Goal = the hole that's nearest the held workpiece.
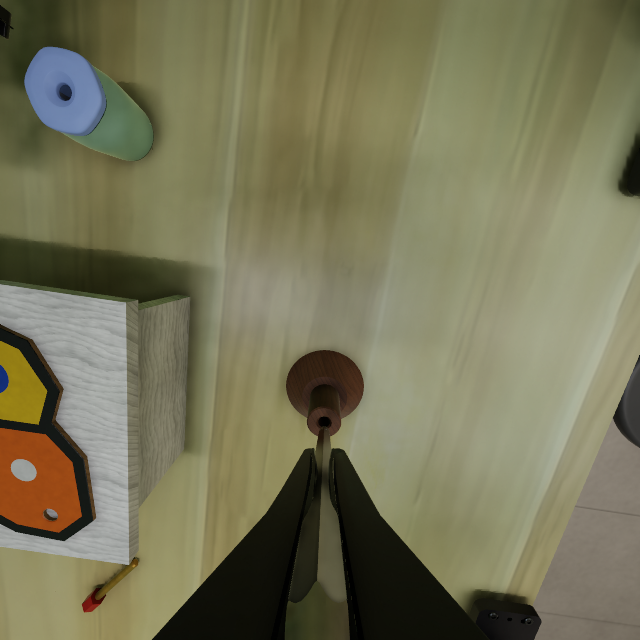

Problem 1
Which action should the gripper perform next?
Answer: Swing the held workpiece's rear end 28° away from the camera, pivoting on its leading end. Move the held workpiece 2.9 mm towards the camera. Then guide it straight in.
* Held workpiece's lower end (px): x=324, y=430
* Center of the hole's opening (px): x=324, y=422
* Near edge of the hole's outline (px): x=324, y=416
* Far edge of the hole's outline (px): x=323, y=428
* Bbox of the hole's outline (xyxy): [317, 416, 330, 428]
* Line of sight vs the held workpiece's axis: 7°
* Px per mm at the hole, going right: 1.3
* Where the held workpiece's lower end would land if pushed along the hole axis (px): x=324, y=426
